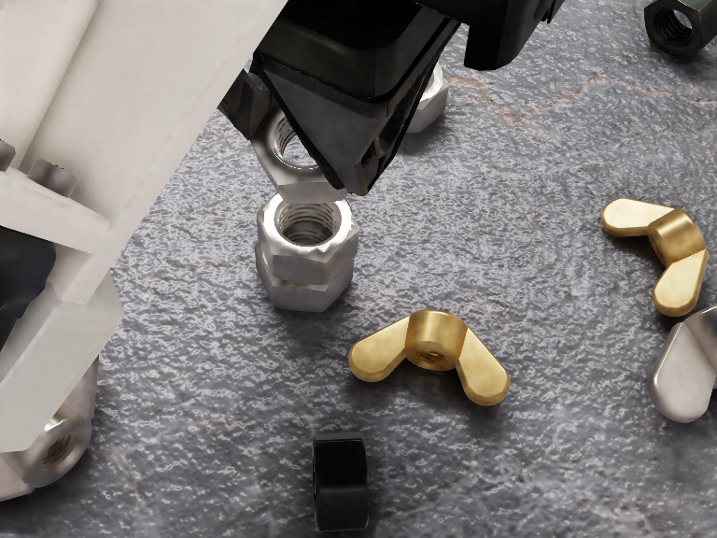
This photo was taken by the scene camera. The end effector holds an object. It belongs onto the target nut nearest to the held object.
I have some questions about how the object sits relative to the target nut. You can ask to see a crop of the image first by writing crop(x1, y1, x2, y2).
crop(190, 50, 430, 290)
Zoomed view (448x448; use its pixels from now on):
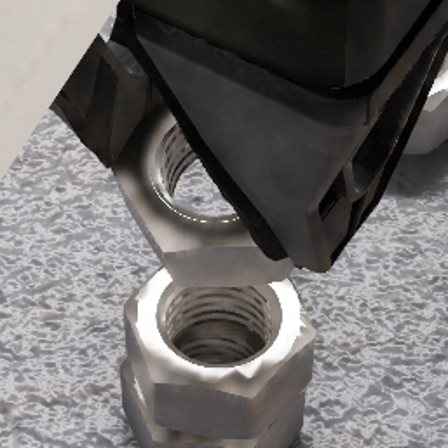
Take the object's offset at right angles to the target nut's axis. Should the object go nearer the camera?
Yes
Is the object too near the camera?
No
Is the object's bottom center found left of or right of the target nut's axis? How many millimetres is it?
right, 1.4 mm
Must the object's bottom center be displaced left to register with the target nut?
yes
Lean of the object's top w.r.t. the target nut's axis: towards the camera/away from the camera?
towards
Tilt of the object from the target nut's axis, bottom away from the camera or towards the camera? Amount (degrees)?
away, 13°
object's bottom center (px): [231, 203]
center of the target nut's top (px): [219, 315]
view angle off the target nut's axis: 35°
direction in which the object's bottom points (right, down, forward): [0.09, 0.33, 0.94]
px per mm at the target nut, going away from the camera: 6.0
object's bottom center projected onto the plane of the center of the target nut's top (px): [230, 299]
